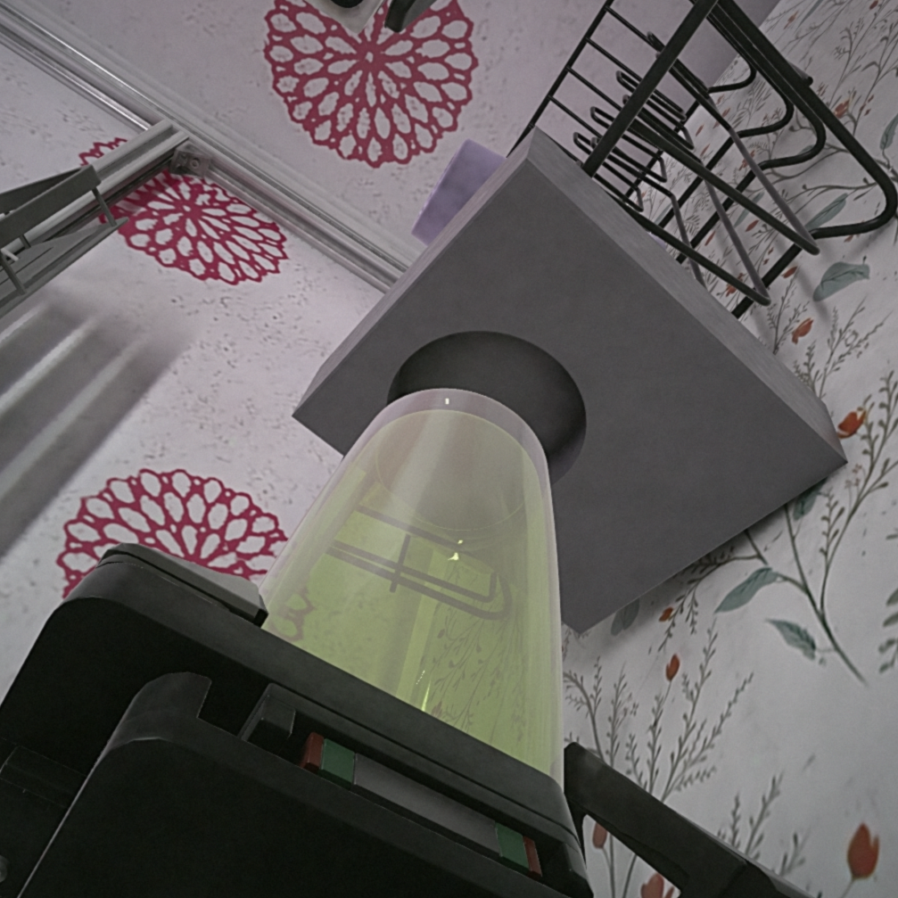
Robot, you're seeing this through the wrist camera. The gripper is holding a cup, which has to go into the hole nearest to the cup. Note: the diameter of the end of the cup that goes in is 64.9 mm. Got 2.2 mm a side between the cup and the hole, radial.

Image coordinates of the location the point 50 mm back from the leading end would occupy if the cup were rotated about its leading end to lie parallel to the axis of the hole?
(425, 573)
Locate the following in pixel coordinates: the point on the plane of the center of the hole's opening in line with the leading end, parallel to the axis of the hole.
(466, 418)
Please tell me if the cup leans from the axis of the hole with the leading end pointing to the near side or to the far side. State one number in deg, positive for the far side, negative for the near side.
0
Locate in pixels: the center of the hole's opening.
(484, 422)
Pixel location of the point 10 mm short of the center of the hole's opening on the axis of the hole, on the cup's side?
(481, 437)
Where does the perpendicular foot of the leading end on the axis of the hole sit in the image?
(473, 470)
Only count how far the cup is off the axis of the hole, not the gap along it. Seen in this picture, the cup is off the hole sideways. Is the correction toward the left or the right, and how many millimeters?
Toward the right, 6 mm
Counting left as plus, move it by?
-6 mm
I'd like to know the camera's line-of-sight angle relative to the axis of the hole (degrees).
33°
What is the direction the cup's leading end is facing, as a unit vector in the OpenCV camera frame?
[0.16, -0.57, 0.81]
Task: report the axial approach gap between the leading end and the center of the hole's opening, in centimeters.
2.9 cm
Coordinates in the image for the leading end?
(453, 466)
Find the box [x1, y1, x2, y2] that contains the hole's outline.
[387, 330, 586, 502]
